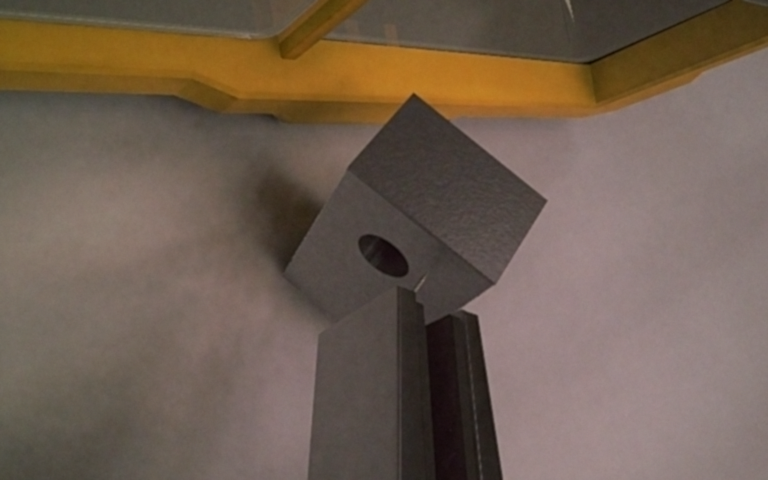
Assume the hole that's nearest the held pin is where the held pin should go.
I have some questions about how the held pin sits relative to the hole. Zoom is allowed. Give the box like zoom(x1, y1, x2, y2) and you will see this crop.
zoom(260, 160, 530, 430)
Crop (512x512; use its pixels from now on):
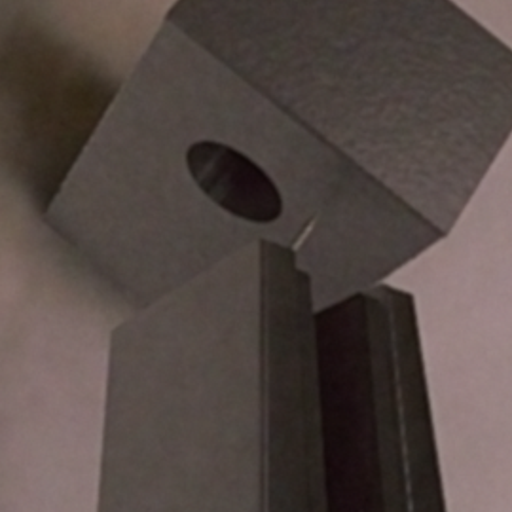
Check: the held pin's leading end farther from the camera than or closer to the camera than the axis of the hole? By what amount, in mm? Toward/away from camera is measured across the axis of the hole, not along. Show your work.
Leading end at (319, 210), hole at (233, 182)
Gap along the axis ≈ 0.4 mm
Pushed straight in, it lands at (321, 207)
Its miss has a component of 31.7 px closer to the camera
Scale that way ≈ 4.67 px/mm
Offset = 31.7 / 4.67 = 6.8 mm
Final answer: Closer, 6.8 mm
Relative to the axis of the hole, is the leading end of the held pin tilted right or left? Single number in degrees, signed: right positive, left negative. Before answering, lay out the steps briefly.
Leading end at (319, 210)
10 mm back along its center line: (269, 280)
If it were straight, that would be at (271, 279)
The difference has a component of 1.2 px left
At about 9.76 px/mm, that's 1.2 / 9.76 = 0.1 mm
Its back end leans asin(0.1 / 10) = 1° that way, so its leading end points right
Final answer: 1
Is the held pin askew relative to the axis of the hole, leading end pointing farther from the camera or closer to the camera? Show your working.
Leading end at (319, 210)
10 mm back along its center line: (269, 280)
If it were straight, that would be at (271, 279)
The difference has a component of 3.2 px farther from the camera
At about 4.5 px/mm, that's 3.2 / 4.5 = 0.7 mm
Its back end leans asin(0.7 / 10) = 4° that way, so its leading end points closer to the camera
Final answer: Closer
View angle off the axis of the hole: 60°
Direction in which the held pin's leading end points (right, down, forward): [0.55, -0.70, 0.45]
